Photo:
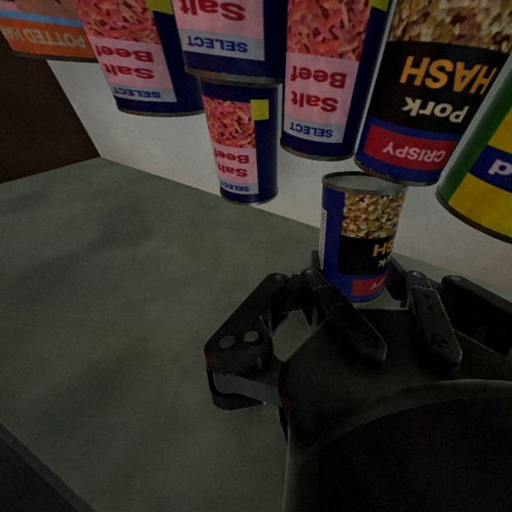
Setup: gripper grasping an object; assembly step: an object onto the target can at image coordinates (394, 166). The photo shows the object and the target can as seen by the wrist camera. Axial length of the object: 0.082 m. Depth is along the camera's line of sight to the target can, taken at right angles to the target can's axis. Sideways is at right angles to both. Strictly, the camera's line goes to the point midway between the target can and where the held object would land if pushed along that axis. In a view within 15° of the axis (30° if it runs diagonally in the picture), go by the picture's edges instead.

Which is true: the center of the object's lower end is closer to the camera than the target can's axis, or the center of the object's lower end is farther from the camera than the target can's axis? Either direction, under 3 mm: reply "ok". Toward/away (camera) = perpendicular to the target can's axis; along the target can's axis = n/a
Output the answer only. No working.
Closer
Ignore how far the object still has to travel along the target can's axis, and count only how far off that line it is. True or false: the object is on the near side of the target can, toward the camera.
True
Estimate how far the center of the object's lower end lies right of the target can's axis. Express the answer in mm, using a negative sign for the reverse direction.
-15
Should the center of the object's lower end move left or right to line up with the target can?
Right
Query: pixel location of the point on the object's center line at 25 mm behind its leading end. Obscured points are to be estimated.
[358, 215]
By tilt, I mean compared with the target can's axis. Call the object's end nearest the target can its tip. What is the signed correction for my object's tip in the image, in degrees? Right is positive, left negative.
9.1°
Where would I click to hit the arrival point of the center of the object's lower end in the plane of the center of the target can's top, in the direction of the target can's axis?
[366, 169]
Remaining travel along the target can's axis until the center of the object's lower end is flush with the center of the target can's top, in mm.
7 mm
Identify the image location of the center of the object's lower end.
[363, 178]
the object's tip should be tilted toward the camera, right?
yes
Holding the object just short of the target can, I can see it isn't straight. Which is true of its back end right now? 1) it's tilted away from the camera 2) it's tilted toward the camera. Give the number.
2
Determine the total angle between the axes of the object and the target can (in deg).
14.1
